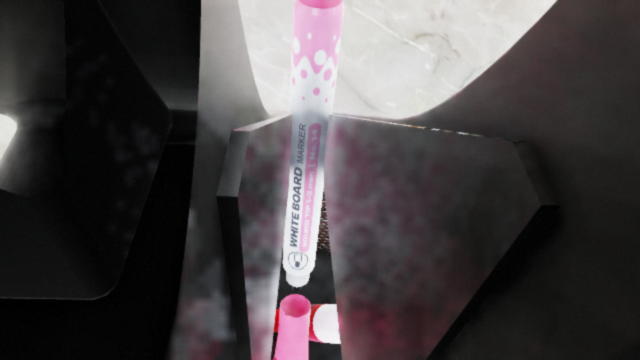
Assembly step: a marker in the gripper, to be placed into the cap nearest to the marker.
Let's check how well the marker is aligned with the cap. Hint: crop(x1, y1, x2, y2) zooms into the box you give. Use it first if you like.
crop(220, 220, 350, 350)
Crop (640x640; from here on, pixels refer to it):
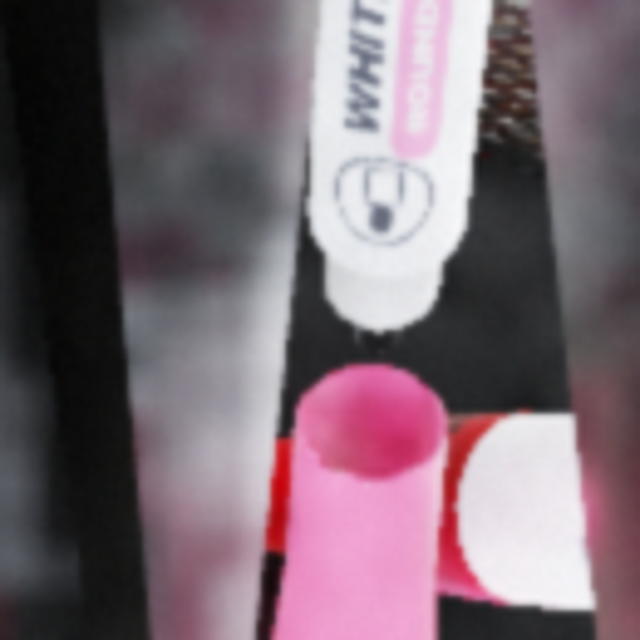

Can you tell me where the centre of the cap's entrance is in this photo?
[371, 421]

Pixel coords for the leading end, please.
[376, 351]

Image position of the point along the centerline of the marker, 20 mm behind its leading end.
[390, 166]

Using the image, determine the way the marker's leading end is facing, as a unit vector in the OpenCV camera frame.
[-0.08, 0.73, 0.68]

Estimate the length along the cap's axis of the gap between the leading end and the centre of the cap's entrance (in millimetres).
6.9

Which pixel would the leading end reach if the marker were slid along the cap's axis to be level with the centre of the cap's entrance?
[370, 420]

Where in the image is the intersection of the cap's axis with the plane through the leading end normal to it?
[377, 352]

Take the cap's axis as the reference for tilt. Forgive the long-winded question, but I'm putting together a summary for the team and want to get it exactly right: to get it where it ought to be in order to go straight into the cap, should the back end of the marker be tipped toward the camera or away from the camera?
Away

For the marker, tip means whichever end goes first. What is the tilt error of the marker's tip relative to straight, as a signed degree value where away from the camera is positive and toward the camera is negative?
+9°
